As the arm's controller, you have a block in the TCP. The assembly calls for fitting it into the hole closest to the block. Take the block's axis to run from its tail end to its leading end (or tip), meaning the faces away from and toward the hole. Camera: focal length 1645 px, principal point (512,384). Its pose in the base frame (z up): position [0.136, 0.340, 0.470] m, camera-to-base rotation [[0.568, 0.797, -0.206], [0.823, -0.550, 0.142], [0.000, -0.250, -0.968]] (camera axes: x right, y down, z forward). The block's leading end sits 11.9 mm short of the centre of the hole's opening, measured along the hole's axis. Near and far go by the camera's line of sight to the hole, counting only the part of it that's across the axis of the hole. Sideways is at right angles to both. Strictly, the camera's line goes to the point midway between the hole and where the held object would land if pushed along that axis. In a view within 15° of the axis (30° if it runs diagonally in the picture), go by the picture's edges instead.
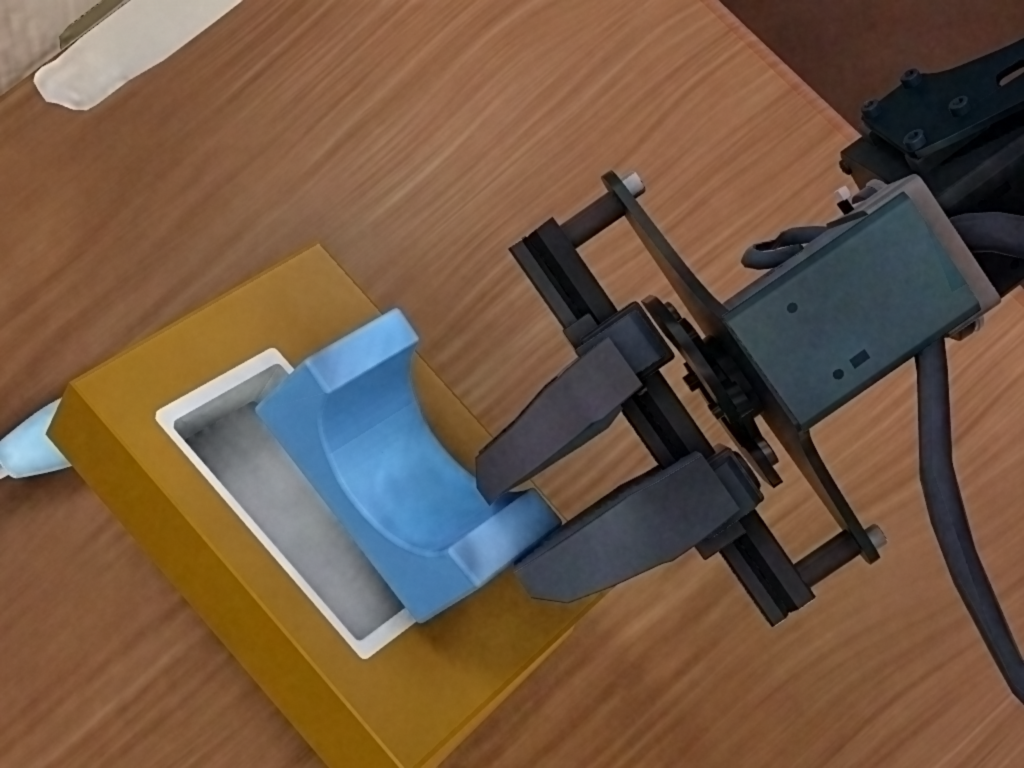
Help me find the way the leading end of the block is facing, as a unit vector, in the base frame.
[-0.11, -0.52, -0.85]

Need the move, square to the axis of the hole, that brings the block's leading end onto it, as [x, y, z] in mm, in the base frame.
[-7.9, -6.8, 4.2]

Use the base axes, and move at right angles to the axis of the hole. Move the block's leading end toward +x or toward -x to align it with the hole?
-x

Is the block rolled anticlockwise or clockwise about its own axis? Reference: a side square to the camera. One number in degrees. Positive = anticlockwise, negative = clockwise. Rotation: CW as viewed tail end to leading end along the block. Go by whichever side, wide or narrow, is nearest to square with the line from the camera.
-3

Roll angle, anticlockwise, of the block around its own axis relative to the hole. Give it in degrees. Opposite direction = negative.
0

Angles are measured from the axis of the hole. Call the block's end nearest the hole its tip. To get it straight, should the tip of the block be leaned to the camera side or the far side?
Lean it 3° to the camera side.

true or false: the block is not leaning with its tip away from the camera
false

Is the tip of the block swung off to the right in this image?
No.

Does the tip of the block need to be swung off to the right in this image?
Yes.

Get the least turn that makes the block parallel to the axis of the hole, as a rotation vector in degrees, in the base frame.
[0, -6, 3]
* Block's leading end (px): (379,488)
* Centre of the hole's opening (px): (316,496)
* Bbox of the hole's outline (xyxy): [169, 358, 458, 646]
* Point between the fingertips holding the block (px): (500,535)
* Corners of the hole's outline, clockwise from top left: (169,424), (275,358), (458,566), (361,646)
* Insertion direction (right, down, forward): [-0.43, 0.50, 0.75]
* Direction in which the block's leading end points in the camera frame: [-0.49, 0.41, 0.77]
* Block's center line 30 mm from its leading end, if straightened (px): (430,426)
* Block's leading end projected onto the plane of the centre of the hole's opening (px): (360,511)
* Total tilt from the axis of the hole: 6°
